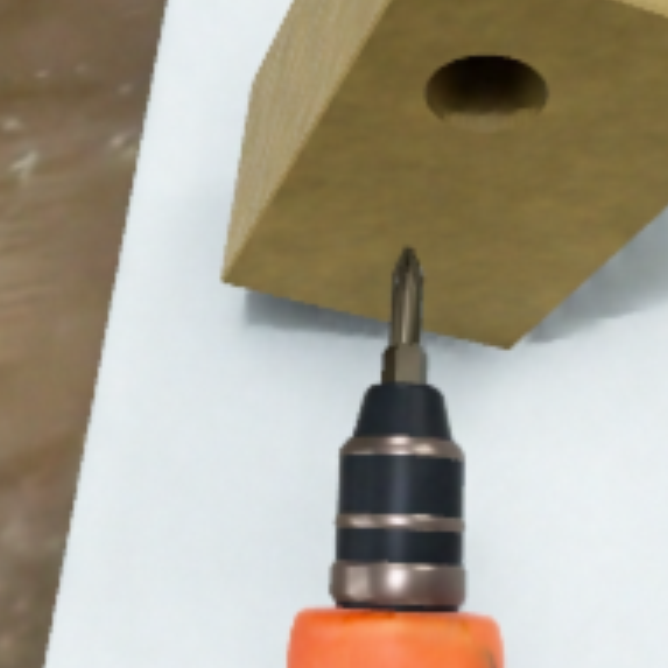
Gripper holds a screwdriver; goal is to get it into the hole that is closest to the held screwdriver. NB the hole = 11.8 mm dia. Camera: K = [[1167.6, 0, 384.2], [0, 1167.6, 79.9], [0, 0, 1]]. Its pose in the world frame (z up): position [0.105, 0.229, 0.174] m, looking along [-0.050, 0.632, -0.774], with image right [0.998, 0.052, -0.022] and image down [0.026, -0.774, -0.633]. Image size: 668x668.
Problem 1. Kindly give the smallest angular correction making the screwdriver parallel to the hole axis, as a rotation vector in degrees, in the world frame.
[-17, 0, 0]
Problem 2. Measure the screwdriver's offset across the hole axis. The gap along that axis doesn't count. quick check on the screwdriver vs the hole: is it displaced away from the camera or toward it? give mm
away from the camera, 7 mm
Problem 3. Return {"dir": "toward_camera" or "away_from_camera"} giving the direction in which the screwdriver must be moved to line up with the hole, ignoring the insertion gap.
{"dir": "toward_camera"}
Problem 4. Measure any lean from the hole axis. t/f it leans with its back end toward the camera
false
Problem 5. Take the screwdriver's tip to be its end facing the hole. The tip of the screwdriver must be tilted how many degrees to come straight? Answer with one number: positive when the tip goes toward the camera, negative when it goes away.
-17°
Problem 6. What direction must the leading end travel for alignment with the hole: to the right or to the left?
right
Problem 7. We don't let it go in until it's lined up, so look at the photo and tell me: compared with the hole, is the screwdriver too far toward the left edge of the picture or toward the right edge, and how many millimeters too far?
Toward the left edge, 7 mm
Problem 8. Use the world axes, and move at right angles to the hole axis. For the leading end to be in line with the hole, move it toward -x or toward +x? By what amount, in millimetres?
+x, 7 mm
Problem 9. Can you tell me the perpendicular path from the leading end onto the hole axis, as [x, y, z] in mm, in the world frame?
[7.0, 0.0, 6.7]
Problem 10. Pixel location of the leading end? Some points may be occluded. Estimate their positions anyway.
(408, 247)
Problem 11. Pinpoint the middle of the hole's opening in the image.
(486, 94)
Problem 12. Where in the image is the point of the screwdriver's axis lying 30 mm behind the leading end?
(397, 597)
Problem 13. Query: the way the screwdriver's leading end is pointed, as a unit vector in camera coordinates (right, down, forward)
[0.04, -0.92, 0.38]
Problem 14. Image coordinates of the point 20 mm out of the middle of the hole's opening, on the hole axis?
(486, 278)
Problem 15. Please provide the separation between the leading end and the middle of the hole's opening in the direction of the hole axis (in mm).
13 mm
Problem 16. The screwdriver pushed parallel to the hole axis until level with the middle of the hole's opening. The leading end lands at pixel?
(413, 134)
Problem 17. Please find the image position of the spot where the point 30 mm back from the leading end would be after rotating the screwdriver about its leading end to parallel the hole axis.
(393, 581)
